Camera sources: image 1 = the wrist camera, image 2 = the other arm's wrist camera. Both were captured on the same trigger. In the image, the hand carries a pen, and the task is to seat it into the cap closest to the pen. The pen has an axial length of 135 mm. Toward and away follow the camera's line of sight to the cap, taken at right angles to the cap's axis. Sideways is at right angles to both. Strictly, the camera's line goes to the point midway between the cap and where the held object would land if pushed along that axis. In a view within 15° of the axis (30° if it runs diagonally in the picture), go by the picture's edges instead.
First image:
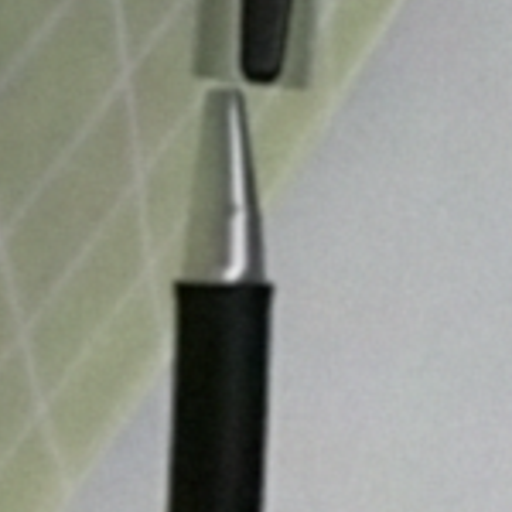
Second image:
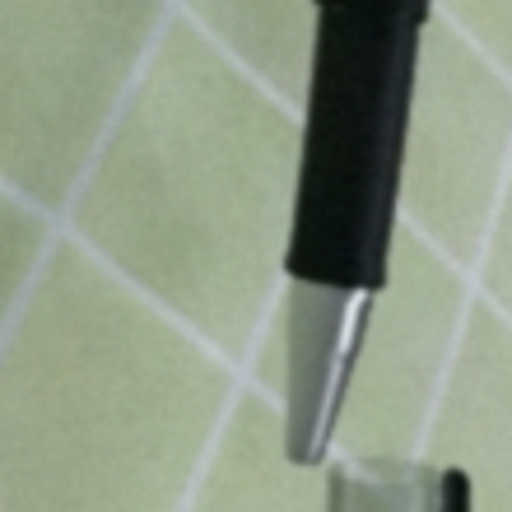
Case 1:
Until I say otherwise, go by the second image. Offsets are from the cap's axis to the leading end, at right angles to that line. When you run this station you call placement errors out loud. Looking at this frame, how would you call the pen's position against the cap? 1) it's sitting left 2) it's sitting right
1

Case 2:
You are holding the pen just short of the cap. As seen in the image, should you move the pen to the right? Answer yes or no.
Yes

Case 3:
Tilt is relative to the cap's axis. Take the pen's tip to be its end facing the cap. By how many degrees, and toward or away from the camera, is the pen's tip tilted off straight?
3 degrees, away from the camera.

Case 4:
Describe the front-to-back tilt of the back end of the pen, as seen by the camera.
Leaning toward the camera

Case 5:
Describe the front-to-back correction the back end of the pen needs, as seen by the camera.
Leaning away from the camera

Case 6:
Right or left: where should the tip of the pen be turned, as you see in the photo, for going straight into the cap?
right

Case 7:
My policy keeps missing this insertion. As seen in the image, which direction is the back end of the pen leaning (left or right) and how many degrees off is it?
Right, 8 degrees

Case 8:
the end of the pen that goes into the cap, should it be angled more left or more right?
right
